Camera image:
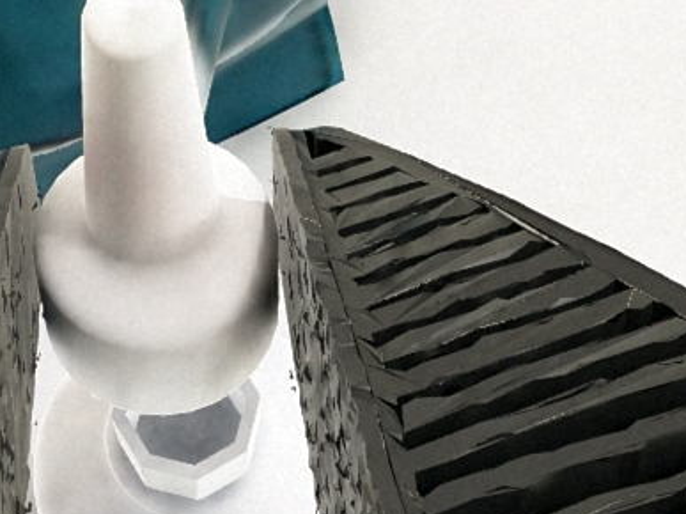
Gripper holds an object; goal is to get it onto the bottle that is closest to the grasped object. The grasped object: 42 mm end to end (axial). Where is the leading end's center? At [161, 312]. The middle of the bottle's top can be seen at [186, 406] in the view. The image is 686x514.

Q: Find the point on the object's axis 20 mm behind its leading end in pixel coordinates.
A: [149, 192]
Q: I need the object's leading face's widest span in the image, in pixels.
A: 232
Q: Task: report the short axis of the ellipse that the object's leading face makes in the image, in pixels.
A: 207
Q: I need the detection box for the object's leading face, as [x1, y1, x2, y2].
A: [47, 211, 278, 419]
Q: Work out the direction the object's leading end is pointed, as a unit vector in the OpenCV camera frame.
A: [0.09, 0.43, 0.90]
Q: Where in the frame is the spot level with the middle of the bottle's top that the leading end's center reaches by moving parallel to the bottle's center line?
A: [172, 385]
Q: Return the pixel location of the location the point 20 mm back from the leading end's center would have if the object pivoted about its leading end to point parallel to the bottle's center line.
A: [150, 233]
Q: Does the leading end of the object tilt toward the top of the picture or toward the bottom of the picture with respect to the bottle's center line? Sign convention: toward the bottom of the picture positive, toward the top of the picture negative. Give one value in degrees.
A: +9.3
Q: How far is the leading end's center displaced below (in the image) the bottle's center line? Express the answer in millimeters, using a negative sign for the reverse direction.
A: -2.2
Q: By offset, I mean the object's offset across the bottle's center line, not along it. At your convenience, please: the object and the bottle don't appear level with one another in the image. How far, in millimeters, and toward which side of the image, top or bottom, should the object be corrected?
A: Toward the bottom, 2.2 mm
